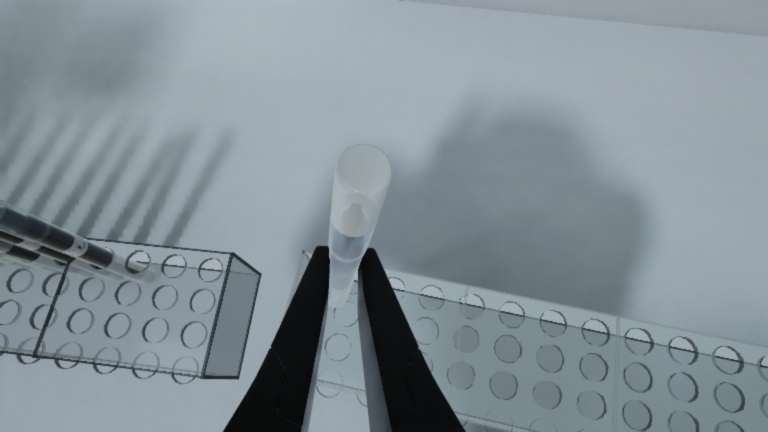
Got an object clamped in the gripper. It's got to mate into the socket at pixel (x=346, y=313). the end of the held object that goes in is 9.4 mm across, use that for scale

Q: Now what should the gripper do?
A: Swing the object's top 11 deg left, pivoting on its bottom. Shift the object 3 mm right and 5 mm toward the bottom of the picture. Then guide it straight in.
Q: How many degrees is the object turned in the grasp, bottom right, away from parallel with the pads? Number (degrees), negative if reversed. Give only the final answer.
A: 0
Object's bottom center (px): (336, 297)
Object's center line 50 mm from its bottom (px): (341, 273)
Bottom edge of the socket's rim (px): (345, 326)
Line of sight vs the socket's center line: 11 deg
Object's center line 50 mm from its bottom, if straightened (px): (313, 271)
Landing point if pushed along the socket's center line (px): (340, 302)
